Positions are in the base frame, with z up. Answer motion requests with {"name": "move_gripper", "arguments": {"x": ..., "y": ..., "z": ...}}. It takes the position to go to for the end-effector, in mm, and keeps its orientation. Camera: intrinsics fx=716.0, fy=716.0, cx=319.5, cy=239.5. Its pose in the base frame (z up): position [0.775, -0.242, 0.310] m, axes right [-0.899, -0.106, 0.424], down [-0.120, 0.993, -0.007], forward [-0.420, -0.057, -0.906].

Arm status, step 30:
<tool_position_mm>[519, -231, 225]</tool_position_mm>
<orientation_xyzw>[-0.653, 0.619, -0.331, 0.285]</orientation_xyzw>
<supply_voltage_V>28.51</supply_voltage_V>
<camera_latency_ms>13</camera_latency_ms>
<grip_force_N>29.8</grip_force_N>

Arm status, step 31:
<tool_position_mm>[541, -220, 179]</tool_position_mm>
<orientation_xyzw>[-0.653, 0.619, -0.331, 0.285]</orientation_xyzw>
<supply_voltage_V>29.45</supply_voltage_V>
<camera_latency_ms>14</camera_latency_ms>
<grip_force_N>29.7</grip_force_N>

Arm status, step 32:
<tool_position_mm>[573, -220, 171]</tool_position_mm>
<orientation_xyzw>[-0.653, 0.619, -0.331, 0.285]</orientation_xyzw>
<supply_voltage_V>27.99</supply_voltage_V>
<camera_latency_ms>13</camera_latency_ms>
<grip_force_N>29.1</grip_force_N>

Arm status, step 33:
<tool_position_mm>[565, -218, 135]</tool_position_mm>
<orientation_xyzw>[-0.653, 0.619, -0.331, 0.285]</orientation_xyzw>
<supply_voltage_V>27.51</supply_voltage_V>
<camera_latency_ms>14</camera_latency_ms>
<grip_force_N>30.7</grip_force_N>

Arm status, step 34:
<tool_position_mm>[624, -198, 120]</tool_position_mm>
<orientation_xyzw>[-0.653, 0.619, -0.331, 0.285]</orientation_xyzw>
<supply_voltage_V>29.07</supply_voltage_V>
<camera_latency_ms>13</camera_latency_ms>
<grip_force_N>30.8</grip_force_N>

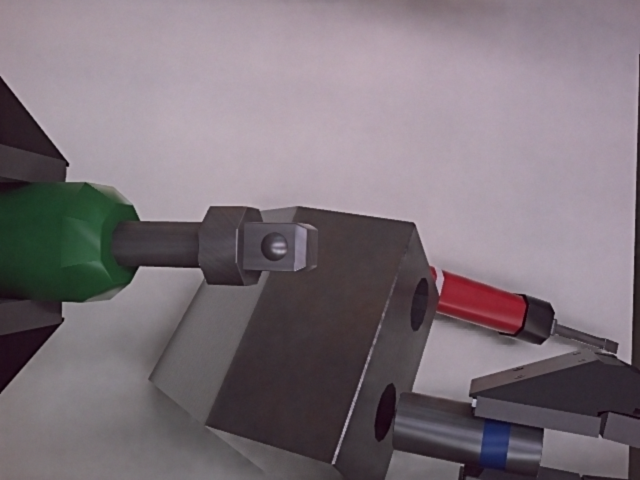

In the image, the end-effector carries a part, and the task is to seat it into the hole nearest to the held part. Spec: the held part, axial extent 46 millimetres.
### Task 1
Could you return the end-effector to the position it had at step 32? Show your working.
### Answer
Now at [624, -198, 120]
Move by [-51, -22, 51]
x: 624 - 51 = 573
y: -198 - 22 = -220
z: 120 + 51 = 171
Answer: {"name": "move_gripper", "arguments": {"x": 573, "y": -220, "z": 171}}

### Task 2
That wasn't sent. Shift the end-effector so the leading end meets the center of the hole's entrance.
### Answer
{"name": "move_gripper", "arguments": {"x": 624, "y": -199, "z": 112}}

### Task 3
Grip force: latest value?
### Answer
30.8 N
